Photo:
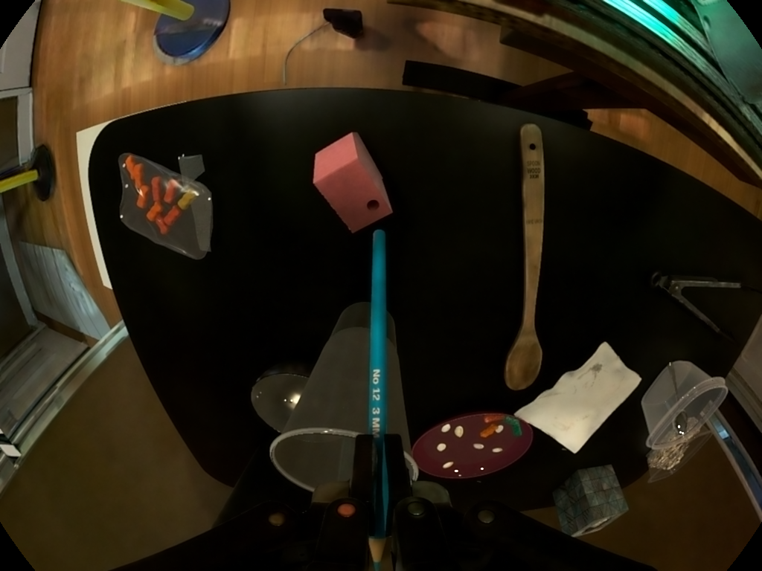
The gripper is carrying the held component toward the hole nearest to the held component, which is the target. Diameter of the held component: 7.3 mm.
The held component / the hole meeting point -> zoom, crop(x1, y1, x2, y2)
crop(320, 190, 430, 300)
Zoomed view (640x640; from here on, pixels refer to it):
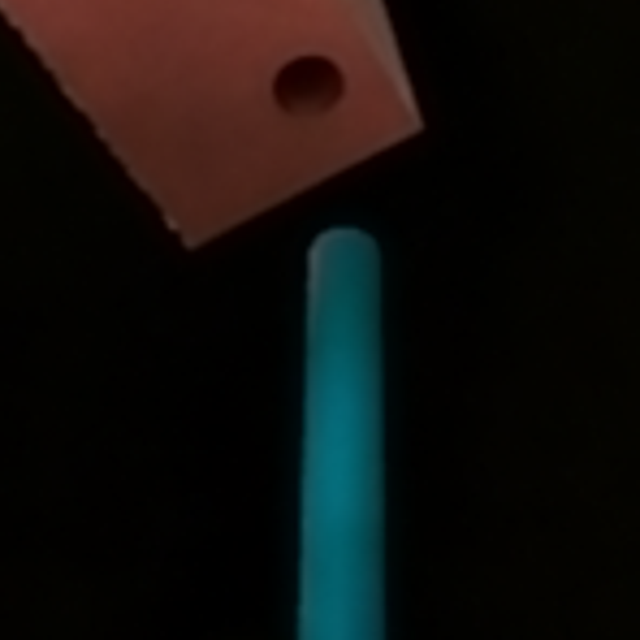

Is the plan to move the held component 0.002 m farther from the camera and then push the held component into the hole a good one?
Not yet. That move goes the wrong way. Tilt the held component's back end 10 degrees right and 5 degrees closer to the camera, pivoting on its leading end. Move the held component 0.002 m closer to the camera. Then push it straight in.
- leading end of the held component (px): (345, 249)
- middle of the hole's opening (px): (308, 86)
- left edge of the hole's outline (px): (272, 95)
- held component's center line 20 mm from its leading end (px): (344, 391)
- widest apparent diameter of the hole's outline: 74 px
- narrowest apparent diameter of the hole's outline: 61 px
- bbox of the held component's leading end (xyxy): [310, 224, 380, 274]
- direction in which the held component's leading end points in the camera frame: [0.00, -0.80, 0.60]
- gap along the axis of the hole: 0.030 m
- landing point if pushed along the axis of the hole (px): (309, 98)
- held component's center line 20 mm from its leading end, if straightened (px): (374, 373)
